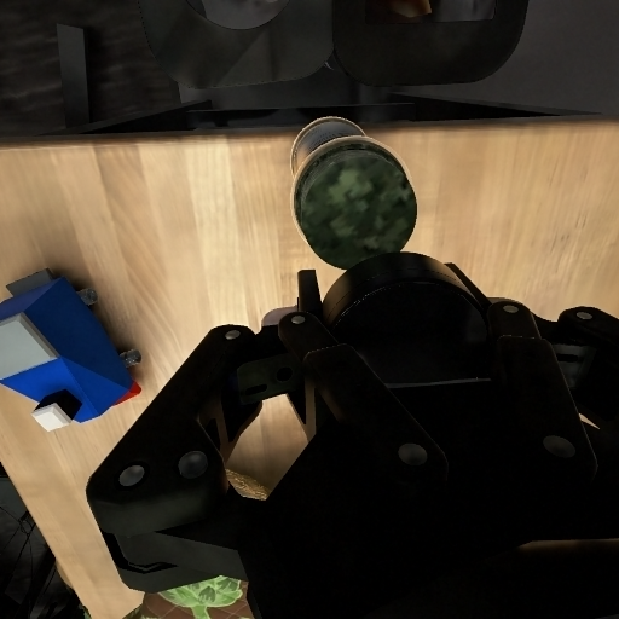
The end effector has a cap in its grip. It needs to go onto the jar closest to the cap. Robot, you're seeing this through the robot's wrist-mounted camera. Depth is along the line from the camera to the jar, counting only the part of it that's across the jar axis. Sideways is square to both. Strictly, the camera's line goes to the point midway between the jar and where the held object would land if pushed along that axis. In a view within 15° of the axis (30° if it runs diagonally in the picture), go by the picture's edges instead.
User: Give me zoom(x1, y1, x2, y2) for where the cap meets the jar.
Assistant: zoom(230, 30, 580, 380)
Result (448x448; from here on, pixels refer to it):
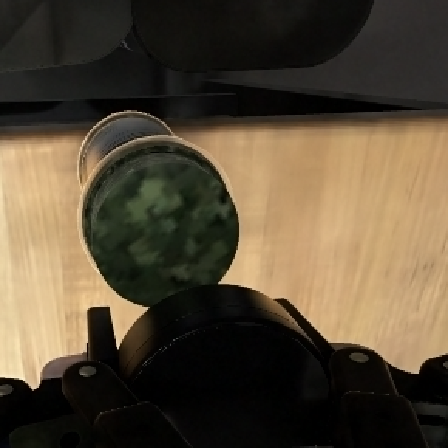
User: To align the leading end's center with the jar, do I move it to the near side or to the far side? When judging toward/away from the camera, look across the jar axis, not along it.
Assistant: near side
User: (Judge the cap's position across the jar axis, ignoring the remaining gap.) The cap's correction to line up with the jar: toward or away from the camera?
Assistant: Toward
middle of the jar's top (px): (166, 240)
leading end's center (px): (208, 373)
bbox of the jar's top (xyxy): [92, 162, 239, 308]
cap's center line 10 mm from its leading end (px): (216, 394)
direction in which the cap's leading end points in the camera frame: [-0.04, -0.49, 0.87]
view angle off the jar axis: 19 degrees
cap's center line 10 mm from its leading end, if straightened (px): (216, 394)
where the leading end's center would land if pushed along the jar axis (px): (188, 327)
